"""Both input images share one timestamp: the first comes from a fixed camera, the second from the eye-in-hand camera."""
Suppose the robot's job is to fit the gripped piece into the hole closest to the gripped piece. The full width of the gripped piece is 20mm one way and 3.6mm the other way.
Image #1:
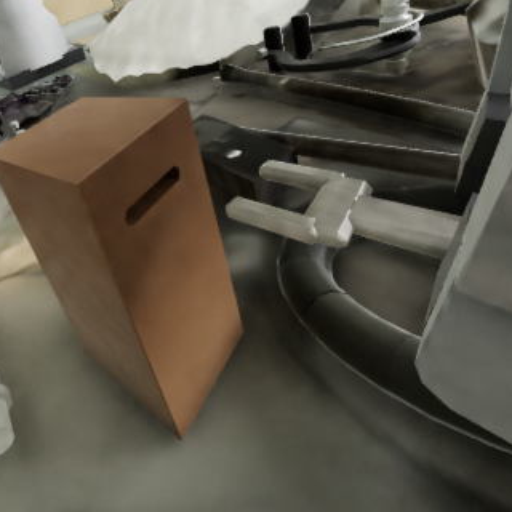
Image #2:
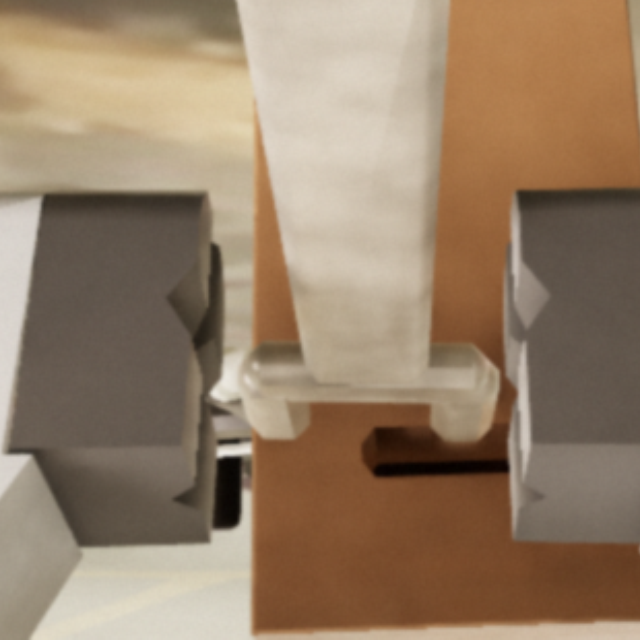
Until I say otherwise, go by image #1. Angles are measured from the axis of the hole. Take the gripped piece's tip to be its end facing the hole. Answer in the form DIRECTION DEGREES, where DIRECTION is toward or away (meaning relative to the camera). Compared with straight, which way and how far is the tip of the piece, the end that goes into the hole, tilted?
toward 1.6

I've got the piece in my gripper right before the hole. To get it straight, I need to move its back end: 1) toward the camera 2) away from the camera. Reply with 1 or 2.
1

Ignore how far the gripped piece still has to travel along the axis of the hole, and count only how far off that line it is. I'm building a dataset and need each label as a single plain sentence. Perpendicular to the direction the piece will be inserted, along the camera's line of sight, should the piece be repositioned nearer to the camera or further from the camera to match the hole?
It should be repositioned nearer to the camera.

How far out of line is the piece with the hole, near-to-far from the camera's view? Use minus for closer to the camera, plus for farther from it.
+6.6 mm

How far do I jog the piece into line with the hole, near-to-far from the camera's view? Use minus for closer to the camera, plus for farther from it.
-6.6 mm

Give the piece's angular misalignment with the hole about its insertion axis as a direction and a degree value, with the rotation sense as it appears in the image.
clockwise 2.7 deg

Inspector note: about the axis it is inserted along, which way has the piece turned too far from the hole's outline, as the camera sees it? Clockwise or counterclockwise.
clockwise

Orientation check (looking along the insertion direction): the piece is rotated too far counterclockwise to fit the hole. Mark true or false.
False

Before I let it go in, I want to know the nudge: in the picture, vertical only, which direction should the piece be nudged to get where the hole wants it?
Down

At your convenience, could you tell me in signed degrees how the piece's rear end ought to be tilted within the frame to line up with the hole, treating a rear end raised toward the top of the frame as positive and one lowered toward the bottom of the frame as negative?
+2.4°
